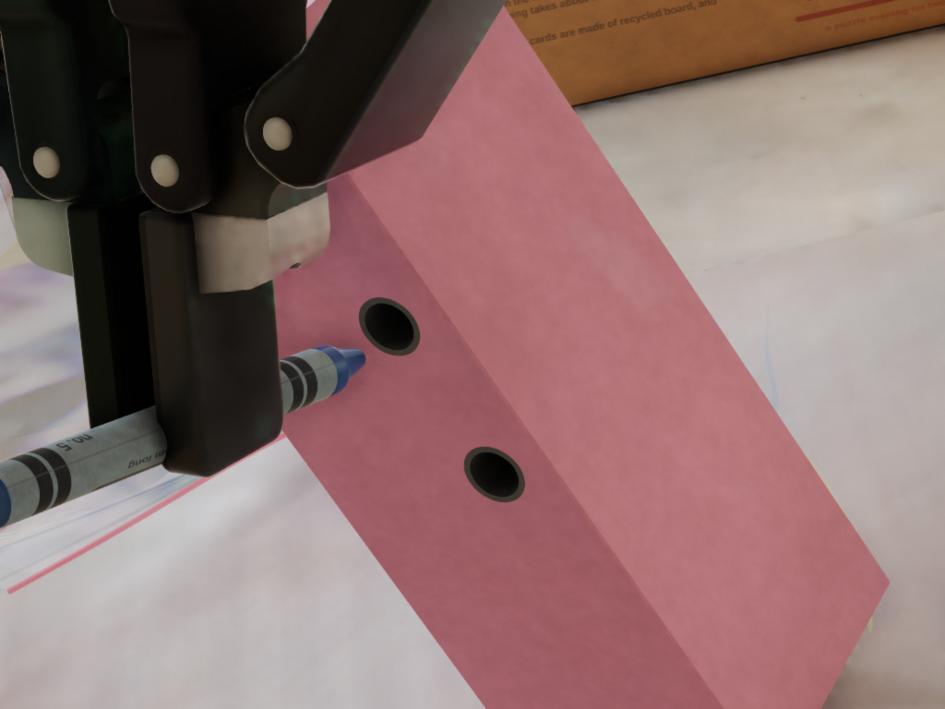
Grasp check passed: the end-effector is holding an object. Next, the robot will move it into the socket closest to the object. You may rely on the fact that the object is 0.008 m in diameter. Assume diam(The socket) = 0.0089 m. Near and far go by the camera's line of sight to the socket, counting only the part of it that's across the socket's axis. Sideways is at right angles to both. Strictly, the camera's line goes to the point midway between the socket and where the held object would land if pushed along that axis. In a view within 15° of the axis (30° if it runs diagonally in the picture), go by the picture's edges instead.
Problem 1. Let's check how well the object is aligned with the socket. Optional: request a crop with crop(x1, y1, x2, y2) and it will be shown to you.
crop(200, 260, 440, 500)
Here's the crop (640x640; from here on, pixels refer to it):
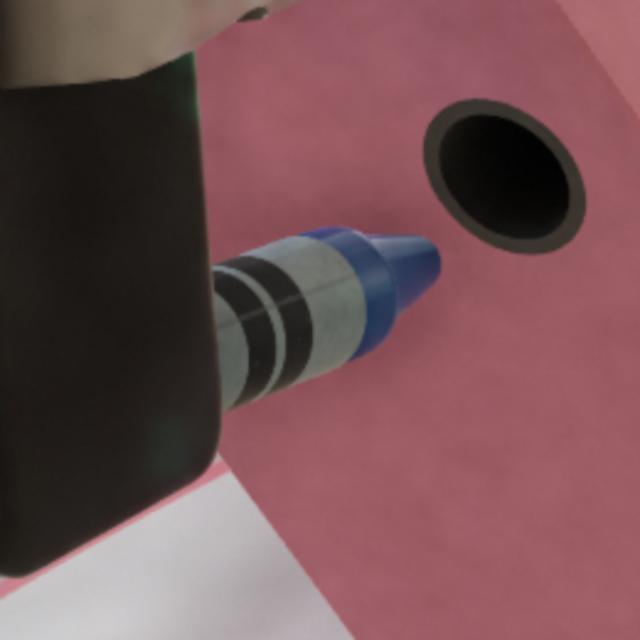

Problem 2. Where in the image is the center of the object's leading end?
(426, 259)

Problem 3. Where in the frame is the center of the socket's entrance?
(504, 177)

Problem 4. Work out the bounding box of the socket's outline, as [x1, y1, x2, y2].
[439, 114, 569, 239]

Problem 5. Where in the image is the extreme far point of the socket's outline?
(469, 216)

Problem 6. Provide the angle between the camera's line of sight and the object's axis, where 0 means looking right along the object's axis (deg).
34°

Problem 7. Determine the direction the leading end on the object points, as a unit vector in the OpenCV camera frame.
[0.49, -0.20, 0.85]

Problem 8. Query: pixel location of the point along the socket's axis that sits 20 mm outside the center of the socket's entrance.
(343, 360)

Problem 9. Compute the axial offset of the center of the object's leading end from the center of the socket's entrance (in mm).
9.4 mm

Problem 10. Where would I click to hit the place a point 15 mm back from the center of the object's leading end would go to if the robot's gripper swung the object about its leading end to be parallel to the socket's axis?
(302, 400)

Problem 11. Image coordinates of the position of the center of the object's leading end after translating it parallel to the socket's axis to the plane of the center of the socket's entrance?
(500, 174)

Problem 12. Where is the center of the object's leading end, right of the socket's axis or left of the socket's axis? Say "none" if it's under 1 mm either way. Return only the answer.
none

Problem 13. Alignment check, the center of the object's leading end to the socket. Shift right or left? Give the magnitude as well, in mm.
right, 0.3 mm

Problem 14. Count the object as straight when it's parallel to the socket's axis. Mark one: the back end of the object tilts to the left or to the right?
left

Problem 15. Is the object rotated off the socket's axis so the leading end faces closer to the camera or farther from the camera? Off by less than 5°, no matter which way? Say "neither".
farther

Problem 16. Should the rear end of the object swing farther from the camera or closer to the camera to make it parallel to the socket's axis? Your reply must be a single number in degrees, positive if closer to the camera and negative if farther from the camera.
-15
